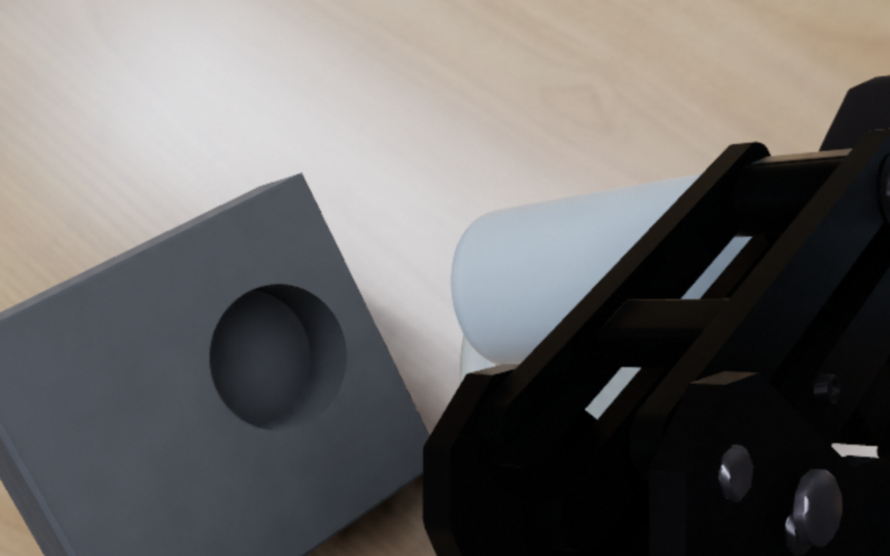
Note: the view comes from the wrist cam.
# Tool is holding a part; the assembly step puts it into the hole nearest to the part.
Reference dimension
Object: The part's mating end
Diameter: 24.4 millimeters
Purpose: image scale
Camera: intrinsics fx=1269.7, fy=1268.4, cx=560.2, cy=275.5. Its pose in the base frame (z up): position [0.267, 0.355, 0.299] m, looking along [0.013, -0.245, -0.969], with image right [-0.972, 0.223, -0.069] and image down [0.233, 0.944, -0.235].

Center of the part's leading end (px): (499, 289)
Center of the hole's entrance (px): (280, 356)
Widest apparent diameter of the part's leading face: 156 px
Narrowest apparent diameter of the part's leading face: 99 px
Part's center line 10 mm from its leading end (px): (550, 283)
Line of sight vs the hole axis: 23.6°
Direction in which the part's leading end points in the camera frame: [-0.80, 0.11, 0.59]
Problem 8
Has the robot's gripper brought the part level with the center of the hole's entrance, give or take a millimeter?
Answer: No
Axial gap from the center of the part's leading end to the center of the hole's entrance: 84 mm
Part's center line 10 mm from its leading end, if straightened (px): (536, 285)
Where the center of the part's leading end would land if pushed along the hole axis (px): (276, 314)
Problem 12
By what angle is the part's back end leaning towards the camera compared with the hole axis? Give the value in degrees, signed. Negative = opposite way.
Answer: -17.4
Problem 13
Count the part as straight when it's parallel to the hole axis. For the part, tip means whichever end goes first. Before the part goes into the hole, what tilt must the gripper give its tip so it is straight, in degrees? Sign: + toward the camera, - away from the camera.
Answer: -17.4°
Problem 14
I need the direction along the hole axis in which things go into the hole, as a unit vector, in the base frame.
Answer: [0.60, -0.26, -0.76]
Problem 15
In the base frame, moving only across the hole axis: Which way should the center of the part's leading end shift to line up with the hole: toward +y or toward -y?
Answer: +y
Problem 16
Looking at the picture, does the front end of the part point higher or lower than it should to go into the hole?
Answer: lower
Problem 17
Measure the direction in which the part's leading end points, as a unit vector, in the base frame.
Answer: [0.81, -0.22, -0.54]
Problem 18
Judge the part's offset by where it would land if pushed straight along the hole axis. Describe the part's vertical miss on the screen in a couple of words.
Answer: Too far up
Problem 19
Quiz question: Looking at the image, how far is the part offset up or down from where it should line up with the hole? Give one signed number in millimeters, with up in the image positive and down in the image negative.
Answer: +9 mm
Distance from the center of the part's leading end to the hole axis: 9 mm
